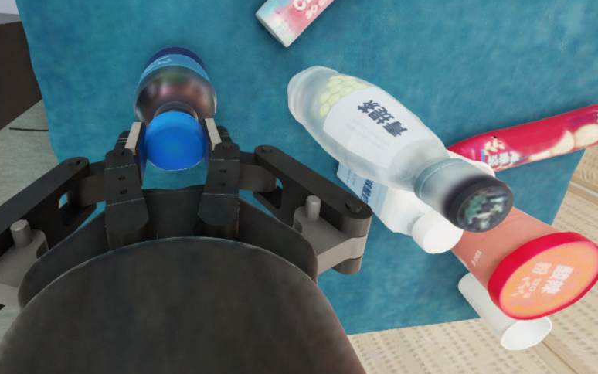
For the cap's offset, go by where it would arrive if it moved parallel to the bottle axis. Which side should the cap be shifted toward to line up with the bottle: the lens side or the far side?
the lens side
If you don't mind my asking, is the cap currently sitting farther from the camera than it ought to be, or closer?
farther
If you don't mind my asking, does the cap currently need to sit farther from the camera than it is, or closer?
closer
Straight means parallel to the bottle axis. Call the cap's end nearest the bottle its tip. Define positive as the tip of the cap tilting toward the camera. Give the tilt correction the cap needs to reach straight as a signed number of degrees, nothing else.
-7
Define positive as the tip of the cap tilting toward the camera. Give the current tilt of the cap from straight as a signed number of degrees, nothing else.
7
